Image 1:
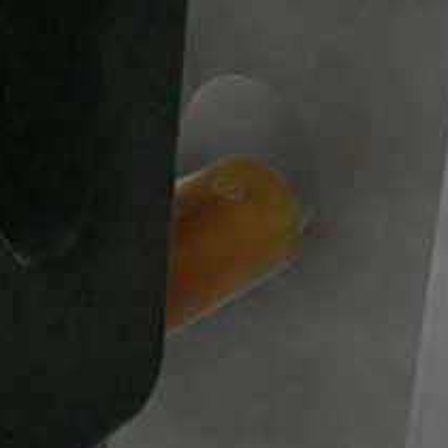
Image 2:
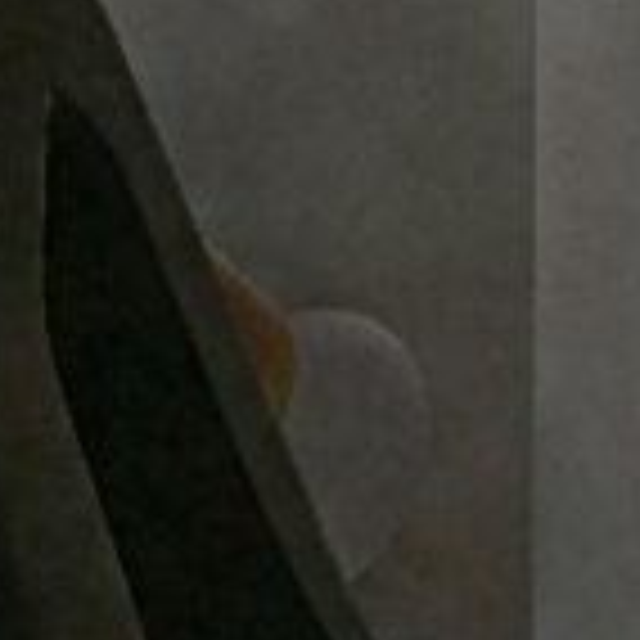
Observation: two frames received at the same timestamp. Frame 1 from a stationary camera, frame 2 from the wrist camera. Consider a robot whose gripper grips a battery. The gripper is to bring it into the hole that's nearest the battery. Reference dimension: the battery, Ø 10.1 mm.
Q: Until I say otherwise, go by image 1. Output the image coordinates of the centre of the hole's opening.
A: x=247, y=162
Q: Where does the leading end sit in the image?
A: x=263, y=209
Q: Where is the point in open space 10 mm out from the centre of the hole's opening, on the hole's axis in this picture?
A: x=164, y=195
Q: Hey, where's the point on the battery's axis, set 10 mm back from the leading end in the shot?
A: x=181, y=252
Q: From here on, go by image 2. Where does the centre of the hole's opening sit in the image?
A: x=303, y=451
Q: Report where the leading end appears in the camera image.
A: x=229, y=399
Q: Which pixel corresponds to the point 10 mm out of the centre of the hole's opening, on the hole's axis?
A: x=208, y=374
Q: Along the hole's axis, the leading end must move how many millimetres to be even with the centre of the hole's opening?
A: 1.9 mm
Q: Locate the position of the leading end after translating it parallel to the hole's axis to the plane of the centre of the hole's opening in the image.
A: x=246, y=414
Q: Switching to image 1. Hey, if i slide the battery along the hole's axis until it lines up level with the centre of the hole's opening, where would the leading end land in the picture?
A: x=278, y=202
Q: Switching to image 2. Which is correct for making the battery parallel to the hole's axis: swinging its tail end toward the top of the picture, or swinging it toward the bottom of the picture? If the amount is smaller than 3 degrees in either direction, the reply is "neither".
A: neither
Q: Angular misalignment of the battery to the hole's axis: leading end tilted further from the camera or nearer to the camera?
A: Nearer
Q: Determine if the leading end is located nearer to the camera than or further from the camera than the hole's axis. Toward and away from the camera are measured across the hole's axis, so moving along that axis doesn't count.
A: Further
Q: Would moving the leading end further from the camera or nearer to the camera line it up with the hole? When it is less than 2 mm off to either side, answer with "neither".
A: Nearer
